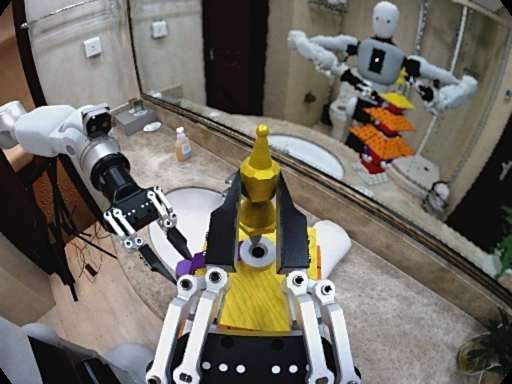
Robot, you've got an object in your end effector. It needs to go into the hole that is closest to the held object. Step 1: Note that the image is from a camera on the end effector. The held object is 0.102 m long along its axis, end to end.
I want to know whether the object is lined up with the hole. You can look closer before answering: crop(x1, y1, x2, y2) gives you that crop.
crop(210, 190, 310, 290)
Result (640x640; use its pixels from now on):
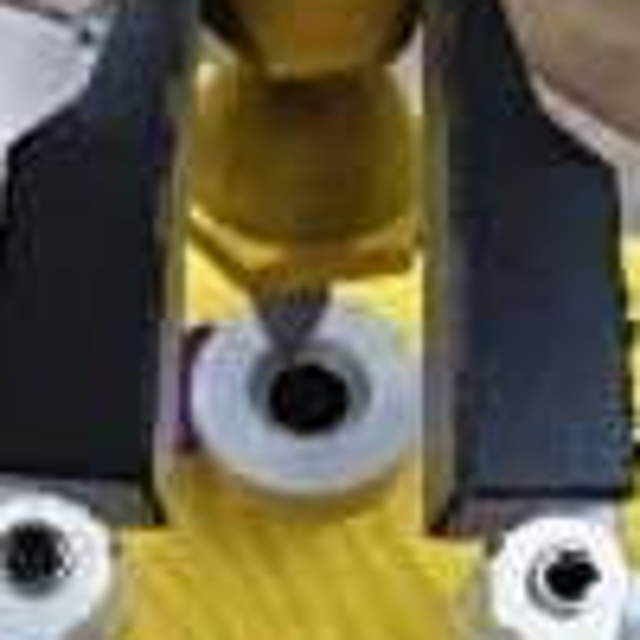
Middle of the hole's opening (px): (308, 388)
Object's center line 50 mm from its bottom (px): (306, 68)
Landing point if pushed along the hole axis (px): (286, 356)
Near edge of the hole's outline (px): (306, 439)
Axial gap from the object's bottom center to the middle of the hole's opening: 0.7 mm
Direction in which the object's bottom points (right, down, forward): [-0.04, 0.76, 0.65]
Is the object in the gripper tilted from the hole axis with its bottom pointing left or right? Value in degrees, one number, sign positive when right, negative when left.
-1
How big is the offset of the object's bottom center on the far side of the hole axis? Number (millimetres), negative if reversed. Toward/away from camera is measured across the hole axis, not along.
4.7
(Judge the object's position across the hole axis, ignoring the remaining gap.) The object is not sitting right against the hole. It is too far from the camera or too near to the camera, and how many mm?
Too far from the camera, by 4.7 mm.
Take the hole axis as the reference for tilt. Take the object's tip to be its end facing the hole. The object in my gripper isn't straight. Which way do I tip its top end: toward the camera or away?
Toward the camera.
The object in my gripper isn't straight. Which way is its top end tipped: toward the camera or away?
Away from the camera.
